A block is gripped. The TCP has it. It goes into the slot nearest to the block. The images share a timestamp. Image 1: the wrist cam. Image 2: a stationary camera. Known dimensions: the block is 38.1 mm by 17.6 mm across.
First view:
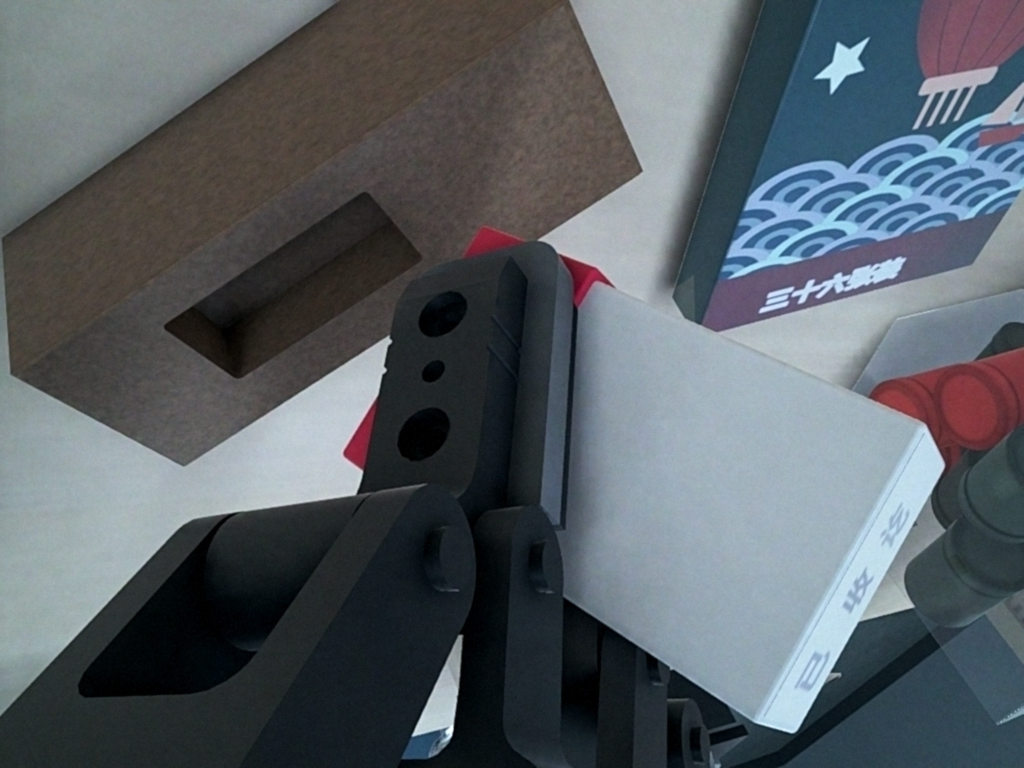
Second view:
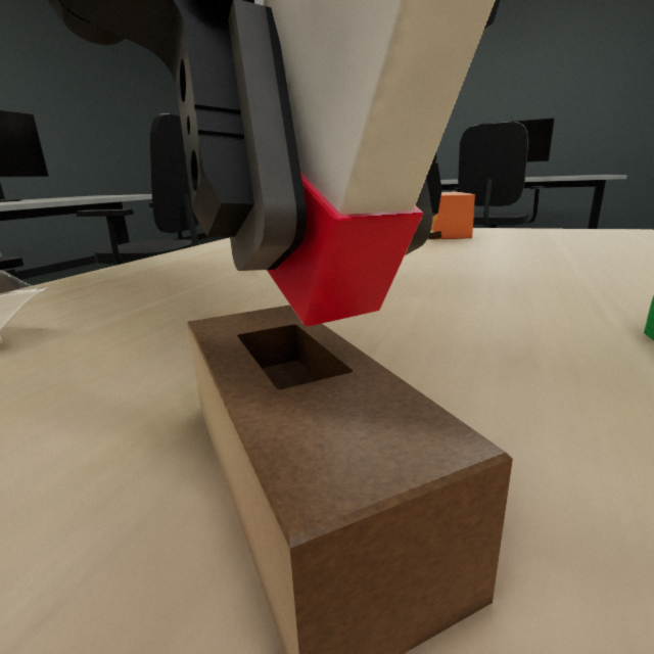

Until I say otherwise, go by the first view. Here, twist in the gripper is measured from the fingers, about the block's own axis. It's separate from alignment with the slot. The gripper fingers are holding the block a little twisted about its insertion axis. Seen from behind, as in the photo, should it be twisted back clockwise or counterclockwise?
Clockwise
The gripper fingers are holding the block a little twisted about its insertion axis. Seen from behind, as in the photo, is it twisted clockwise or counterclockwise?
Counterclockwise
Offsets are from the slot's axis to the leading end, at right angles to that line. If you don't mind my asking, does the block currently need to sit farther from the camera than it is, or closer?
farther
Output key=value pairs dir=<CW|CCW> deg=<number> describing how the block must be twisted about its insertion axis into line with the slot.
dir=CW deg=8
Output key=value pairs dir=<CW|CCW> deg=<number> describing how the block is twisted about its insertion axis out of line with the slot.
dir=CCW deg=8
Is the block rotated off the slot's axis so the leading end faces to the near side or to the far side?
far side
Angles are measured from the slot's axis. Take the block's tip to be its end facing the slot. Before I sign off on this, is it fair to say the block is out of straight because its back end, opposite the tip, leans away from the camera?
No
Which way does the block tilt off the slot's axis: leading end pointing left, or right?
left
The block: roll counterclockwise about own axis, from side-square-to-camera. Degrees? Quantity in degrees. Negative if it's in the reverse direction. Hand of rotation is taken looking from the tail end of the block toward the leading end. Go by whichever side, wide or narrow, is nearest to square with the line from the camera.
-4
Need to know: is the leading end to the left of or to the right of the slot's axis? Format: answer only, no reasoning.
right
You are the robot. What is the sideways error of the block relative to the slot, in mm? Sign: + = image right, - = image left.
+18 mm
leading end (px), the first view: [447, 362]
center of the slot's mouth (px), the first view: [297, 291]
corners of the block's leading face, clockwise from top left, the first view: [482, 222], [543, 280], [416, 491], [339, 455]
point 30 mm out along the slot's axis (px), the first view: [344, 428]
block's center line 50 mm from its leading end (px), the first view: [731, 516]
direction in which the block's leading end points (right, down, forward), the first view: [-0.68, -0.36, 0.64]
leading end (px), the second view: [299, 258]
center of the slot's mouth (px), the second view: [288, 351]
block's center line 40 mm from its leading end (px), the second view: [354, 37]
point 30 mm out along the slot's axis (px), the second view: [280, 240]
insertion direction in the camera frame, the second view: [0.04, 0.94, 0.34]
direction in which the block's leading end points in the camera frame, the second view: [-0.25, 0.71, 0.66]
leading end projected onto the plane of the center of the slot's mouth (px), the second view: [306, 378]
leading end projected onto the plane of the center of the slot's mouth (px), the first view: [391, 240]
